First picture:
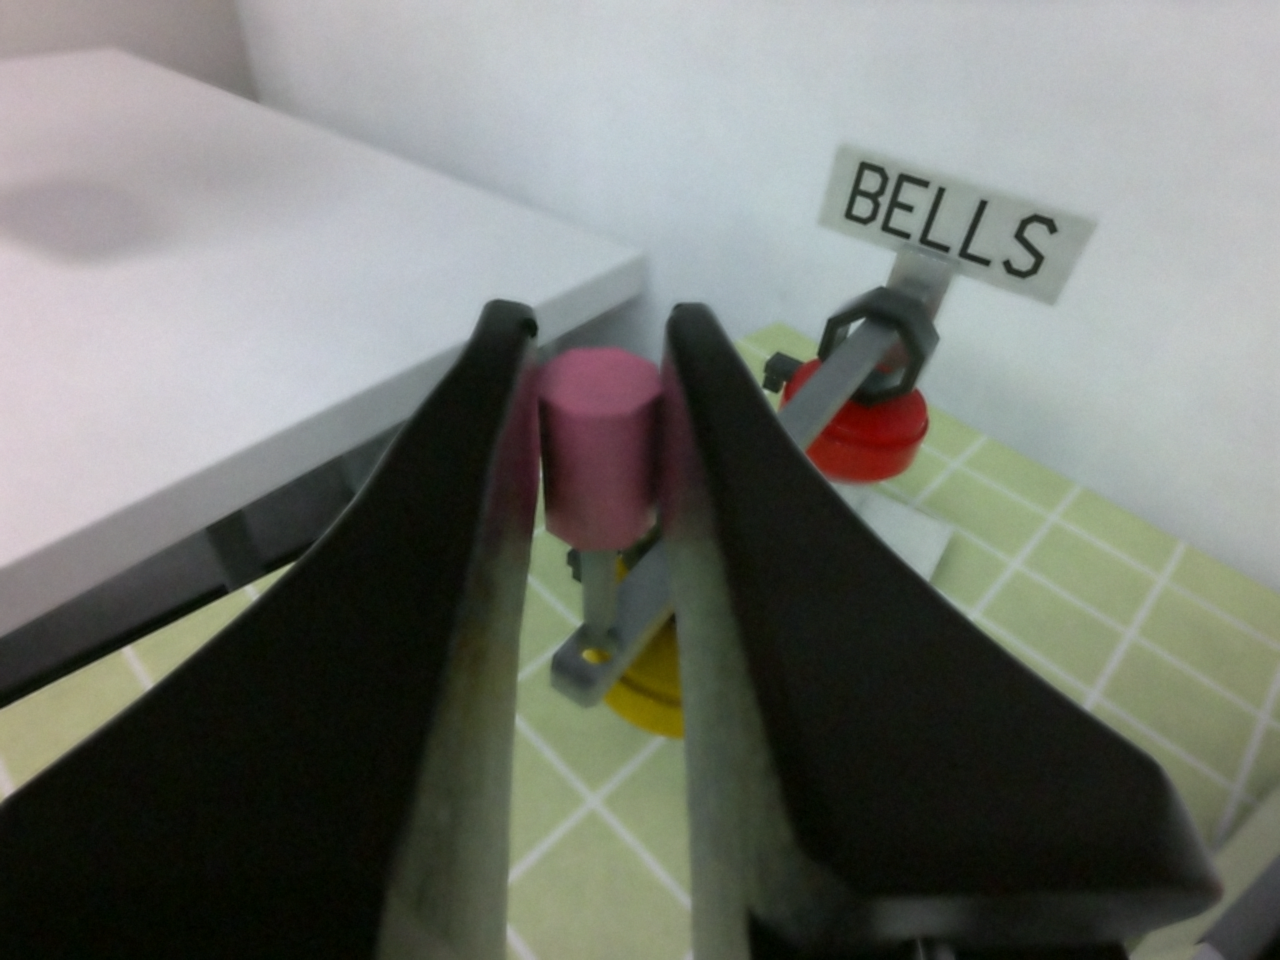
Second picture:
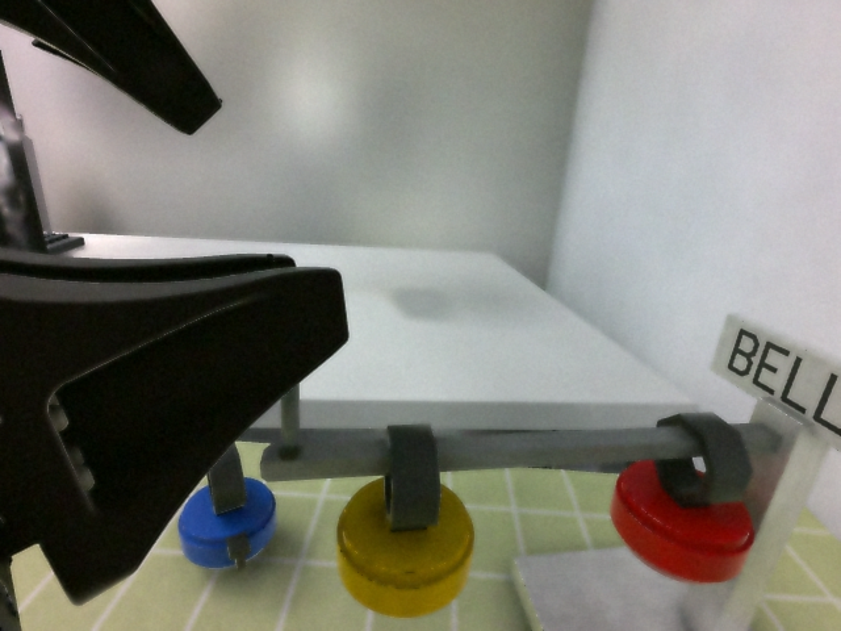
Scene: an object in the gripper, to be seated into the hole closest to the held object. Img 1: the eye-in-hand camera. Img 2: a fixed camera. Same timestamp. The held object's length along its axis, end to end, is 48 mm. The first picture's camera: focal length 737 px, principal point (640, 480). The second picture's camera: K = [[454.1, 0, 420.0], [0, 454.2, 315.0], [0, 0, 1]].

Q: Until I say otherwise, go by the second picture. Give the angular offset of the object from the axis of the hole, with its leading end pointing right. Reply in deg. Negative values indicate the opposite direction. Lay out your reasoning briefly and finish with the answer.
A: Leading end at (291, 445)
10 mm back along its center line: (290, 415)
If it were straight, that would be at (289, 417)
The difference has a component of 1.0 px right
At about 3.59 px/mm, that's 1.0 / 3.59 = 0.3 mm
Its rear end leans asin(0.3 / 10) = 2° that way, so its leading end points left
Final answer: -2
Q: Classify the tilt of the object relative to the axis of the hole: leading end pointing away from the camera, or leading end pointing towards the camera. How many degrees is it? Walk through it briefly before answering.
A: Leading end at (291, 445)
10 mm back along its center line: (290, 415)
If it were straight, that would be at (289, 417)
The difference has a component of 1.5 px away from the camera
At about 1.91 px/mm, that's 1.5 / 1.91 = 0.8 mm
Its rear end leans asin(0.8 / 10) = 5° that way, so its leading end points towards the camera
Final answer: towards, 5°
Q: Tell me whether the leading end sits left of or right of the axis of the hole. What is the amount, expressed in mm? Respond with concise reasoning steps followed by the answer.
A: Leading end at (291, 445), hole at (289, 452)
Gap along the axis ≈ 2.0 mm
Pushed straight in, it lands at (291, 451)
Its miss has a component of 2.2 px right
Scale that way ≈ 3.5 px/mm
Offset = 2.2 / 3.5 = 0.6 mm
Final answer: right, 0.6 mm
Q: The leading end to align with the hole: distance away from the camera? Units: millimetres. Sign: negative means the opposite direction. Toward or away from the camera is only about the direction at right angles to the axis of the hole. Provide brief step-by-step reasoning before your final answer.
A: The second picture: leading end at (291, 445), hole at (289, 452)
The first picture: leading end at (598, 632), hole at (597, 643)
Let g be the gap along the axis, d the offset away from the second picture's camera, and s the offset to the right in the second picture
s ≈ 0.6 mm
In the second picture it looks 1.8 mm out along the axis: 0.8 g + 0.6 d = 1.8
In the first picture it looks 0.0 mm across the axis (right is positive): -0.92 d + 0.4 s = 0.0
Solving: g = 2.1 mm, d = 0.3 mm
Final answer: -0.3
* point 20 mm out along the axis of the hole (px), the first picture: (605, 563)
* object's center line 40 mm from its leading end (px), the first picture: (599, 432)
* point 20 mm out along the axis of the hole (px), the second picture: (286, 393)
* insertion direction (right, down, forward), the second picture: [-0.06, 0.93, 0.35]
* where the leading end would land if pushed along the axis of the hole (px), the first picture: (597, 640)
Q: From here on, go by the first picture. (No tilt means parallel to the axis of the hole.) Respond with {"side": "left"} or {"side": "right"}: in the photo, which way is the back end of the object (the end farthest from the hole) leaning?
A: {"side": "left"}
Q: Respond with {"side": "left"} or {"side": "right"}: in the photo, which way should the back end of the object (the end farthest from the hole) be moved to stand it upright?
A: {"side": "right"}
